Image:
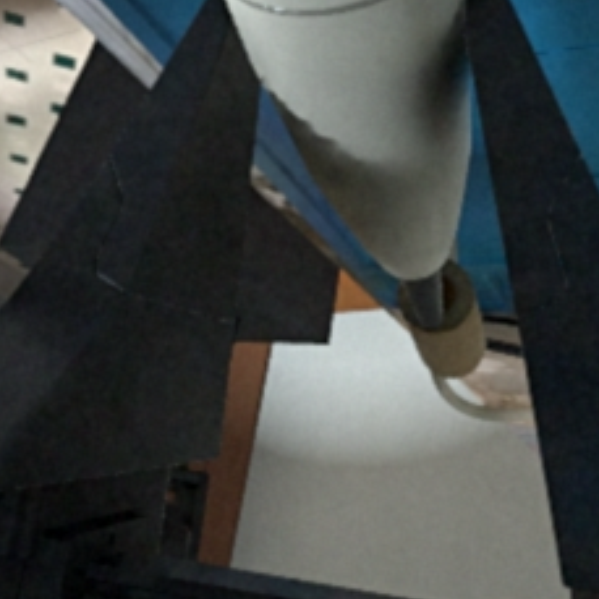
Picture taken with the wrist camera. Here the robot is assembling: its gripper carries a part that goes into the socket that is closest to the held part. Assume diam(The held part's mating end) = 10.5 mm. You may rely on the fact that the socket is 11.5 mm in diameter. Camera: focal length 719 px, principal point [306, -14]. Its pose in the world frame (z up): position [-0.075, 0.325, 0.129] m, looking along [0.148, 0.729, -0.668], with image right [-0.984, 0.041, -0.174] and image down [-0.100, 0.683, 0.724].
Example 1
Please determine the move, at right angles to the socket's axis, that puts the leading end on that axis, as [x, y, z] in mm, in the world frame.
[-0.5, -0.1, -7.5]
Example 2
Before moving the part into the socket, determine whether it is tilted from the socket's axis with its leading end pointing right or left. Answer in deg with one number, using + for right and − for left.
-2
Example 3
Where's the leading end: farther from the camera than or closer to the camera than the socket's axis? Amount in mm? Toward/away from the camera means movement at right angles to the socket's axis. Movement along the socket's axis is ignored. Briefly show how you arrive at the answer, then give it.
Leading end at [430, 318], socket at [435, 293]
Gap along the axis ≈ 2.1 mm
Pushed straight in, it lands at [431, 321]
Its miss has a component of 25.9 px closer to the camera
Scale that way ≈ 3.83 px/mm
Offset = 25.9 / 3.83 = 6.8 mm
Answer: closer, 6.8 mm
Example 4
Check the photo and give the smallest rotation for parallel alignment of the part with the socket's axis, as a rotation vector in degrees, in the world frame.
[-3, -1, 1]
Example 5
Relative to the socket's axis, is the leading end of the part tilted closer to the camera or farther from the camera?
closer
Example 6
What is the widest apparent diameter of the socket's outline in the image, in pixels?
43 px
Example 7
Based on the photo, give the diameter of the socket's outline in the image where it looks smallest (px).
42 px
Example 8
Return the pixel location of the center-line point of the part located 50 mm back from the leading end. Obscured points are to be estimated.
[406, 222]
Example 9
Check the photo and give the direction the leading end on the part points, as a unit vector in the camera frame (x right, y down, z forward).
[0.22, 0.72, 0.65]
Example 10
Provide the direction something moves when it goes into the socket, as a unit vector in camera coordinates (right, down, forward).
[0.25, 0.69, 0.68]
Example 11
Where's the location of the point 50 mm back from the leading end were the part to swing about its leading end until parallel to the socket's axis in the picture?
[401, 232]
